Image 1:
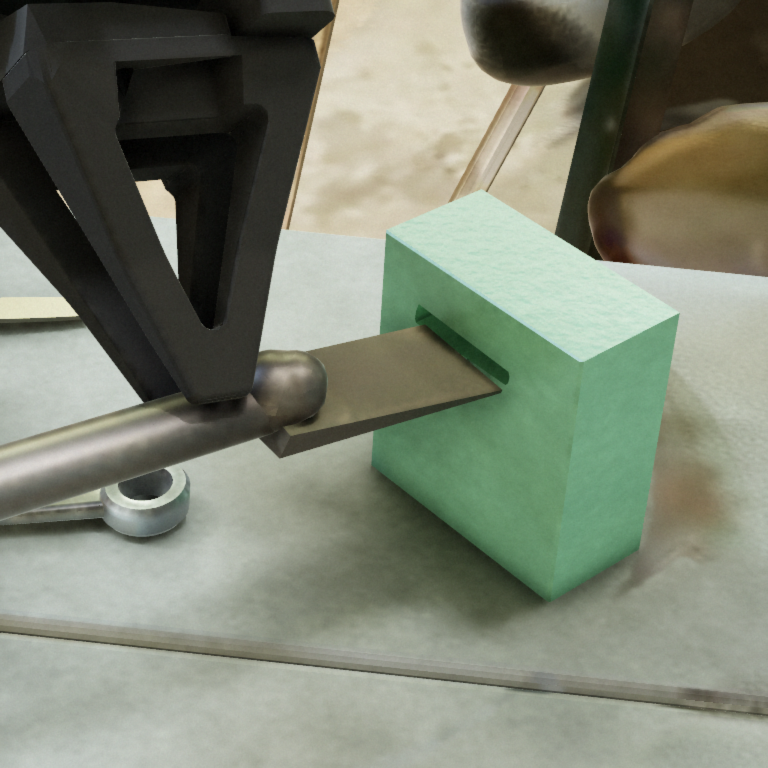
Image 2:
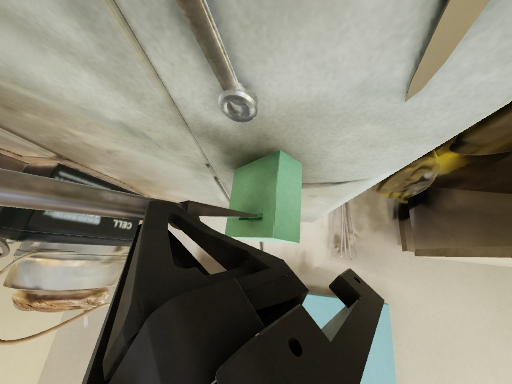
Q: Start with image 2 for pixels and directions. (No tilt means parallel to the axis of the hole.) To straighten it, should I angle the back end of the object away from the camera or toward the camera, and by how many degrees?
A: Away from the camera, 6 degrees

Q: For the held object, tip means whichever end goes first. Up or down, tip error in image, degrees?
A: Up 4°

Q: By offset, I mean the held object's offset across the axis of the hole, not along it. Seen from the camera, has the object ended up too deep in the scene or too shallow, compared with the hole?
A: Too deep

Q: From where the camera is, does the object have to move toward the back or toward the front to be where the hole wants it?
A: front

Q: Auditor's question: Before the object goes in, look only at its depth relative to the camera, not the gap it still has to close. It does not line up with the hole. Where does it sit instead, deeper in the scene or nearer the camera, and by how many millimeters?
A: Deeper in the scene, 4 mm
